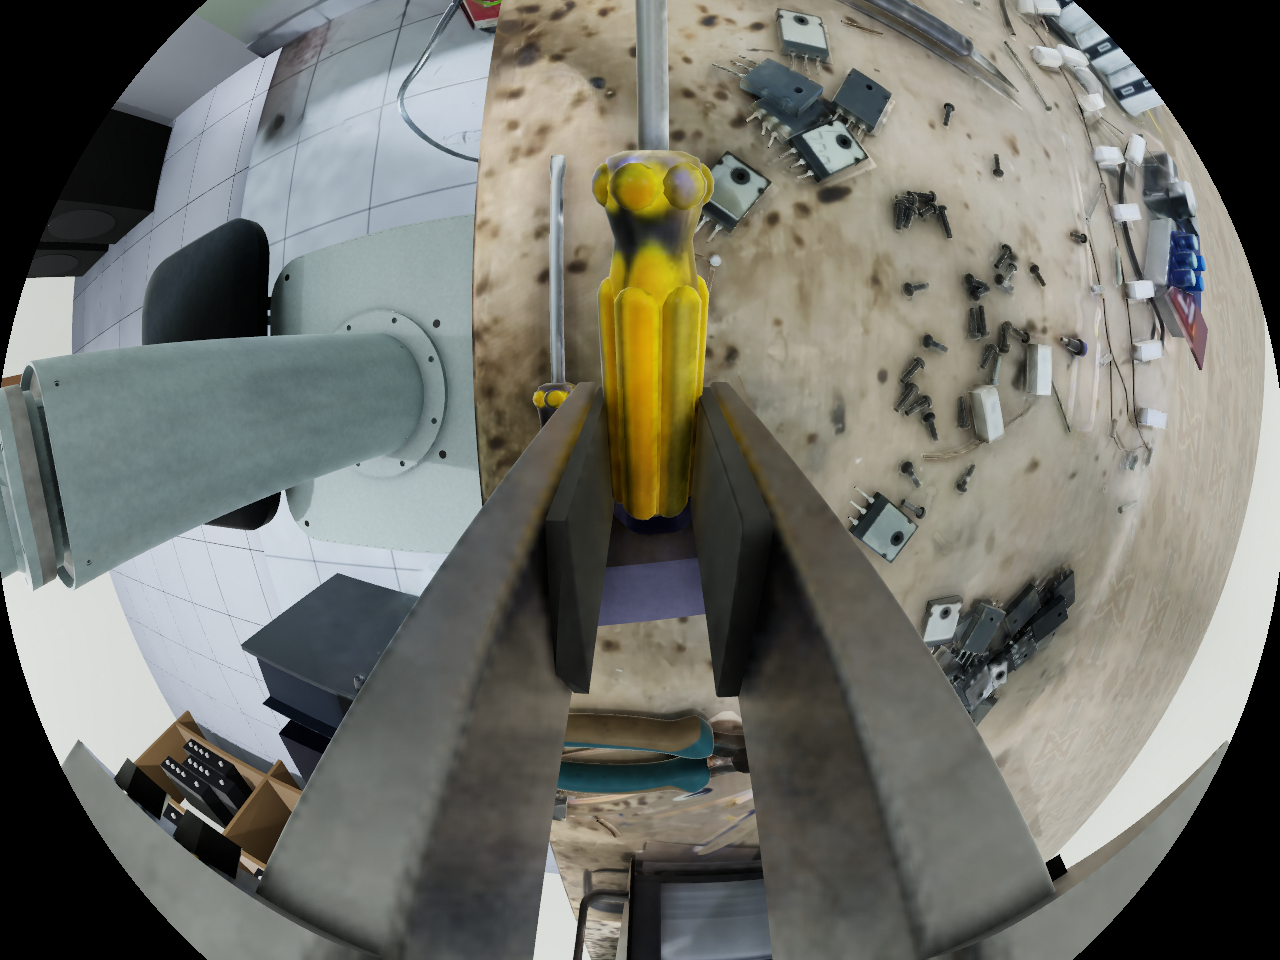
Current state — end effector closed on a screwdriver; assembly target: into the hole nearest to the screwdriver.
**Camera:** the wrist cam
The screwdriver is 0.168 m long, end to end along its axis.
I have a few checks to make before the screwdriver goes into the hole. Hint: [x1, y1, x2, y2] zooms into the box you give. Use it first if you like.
[470, 160, 920, 610]
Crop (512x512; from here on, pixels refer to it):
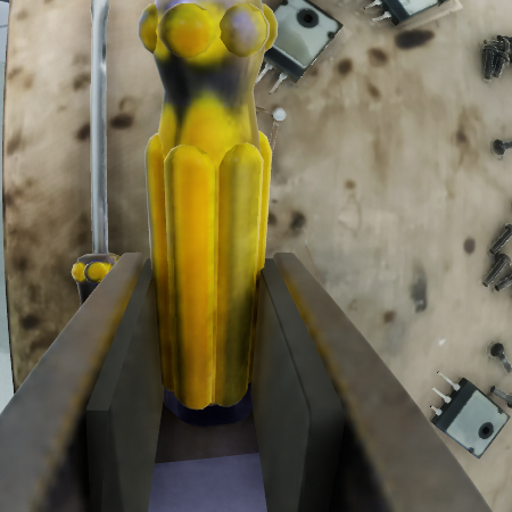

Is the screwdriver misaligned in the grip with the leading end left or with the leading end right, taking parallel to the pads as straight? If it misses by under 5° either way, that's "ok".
ok

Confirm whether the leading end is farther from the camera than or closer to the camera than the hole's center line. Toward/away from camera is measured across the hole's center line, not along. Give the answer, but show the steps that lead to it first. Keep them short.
Leading end at [207, 385], hole at [210, 394]
Gap along the axis ≈ 3.7 mm
Pushed straight in, it lands at [207, 399]
Its miss has a component of 5.2 px closer to the camera
Scale that way ≈ 3.14 px/mm
Offset = 5.2 / 3.14 = 1.7 mm
So: Closer

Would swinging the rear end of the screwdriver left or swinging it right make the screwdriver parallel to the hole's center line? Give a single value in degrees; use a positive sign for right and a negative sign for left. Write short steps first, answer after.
Leading end at [207, 385]
50 mm back along its center line: [208, 129]
If it were straight, that would be at [203, 124]
The difference has a component of 4.8 px right
At about 6.78 px/mm, that's 4.8 / 6.78 = 0.7 mm
Its rear end leans asin(0.7 / 50) = 1° that way, so its leading end points left
So: -1

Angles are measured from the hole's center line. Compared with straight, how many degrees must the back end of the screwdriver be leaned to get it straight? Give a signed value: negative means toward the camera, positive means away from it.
+5°

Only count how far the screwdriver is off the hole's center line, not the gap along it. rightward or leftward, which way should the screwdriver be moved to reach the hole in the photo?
rightward

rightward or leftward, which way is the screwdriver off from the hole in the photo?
leftward
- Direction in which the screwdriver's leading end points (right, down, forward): [0.01, 0.76, 0.65]
